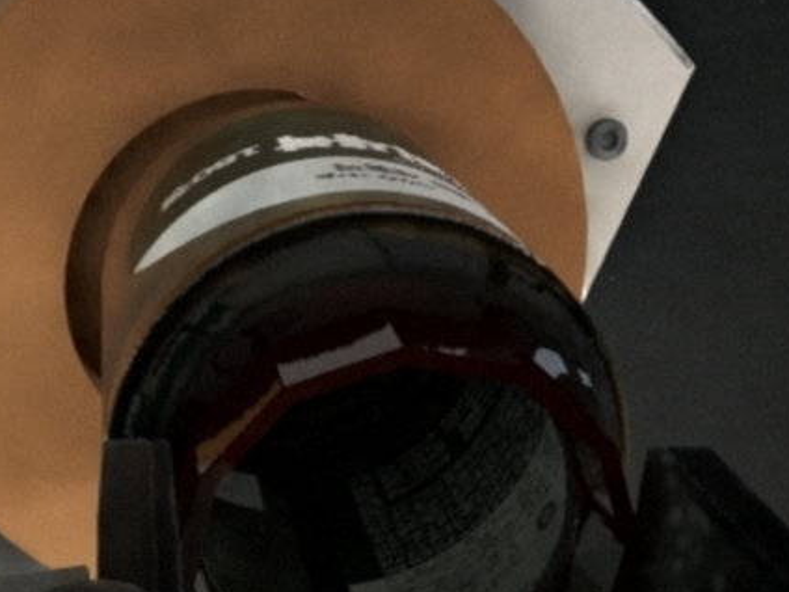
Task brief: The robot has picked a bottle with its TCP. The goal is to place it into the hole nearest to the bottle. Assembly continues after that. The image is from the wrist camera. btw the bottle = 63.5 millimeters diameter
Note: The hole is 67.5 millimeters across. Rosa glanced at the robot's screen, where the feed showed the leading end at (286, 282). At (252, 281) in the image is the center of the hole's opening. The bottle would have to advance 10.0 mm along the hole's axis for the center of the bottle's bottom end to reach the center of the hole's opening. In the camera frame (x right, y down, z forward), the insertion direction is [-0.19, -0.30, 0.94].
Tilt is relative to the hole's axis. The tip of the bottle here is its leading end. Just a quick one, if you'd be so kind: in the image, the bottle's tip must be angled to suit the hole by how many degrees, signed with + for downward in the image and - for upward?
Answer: +3°
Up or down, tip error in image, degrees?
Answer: Up 3°
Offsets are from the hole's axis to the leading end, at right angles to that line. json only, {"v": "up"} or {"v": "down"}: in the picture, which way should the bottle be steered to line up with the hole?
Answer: {"v": "down"}
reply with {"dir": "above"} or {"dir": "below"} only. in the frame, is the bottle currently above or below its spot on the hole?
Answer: {"dir": "above"}
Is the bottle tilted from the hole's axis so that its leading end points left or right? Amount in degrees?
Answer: 10 degrees right
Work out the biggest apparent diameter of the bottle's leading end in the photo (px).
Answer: 354
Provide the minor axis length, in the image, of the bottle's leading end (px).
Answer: 335
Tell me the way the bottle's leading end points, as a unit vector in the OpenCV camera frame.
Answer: [-0.02, -0.35, 0.94]
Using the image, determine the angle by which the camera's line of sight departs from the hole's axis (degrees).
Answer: 20
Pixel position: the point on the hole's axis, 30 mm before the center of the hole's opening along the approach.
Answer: (301, 322)
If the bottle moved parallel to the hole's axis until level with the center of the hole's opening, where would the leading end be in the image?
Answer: (270, 270)
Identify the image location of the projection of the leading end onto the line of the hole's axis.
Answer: (267, 294)
